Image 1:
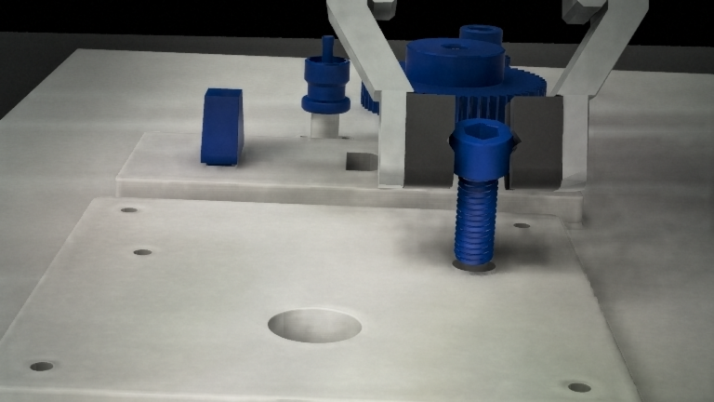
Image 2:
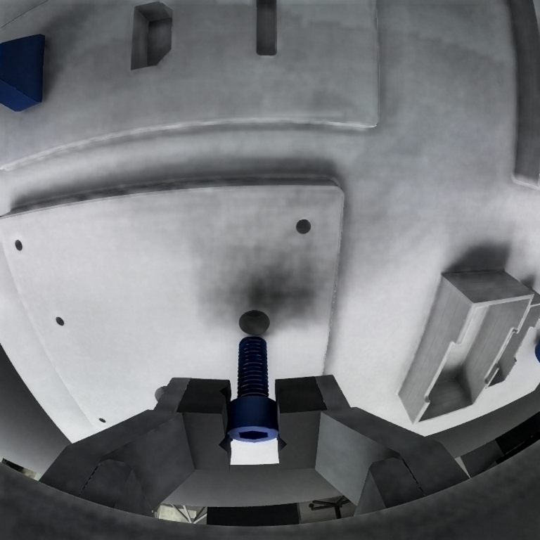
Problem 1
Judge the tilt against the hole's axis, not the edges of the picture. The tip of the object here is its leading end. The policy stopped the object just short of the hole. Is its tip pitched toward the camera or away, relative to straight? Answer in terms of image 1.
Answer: Its tip is pitched away from the camera.
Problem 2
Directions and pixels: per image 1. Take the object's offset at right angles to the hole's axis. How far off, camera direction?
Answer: 4.8 mm too close to the camera.
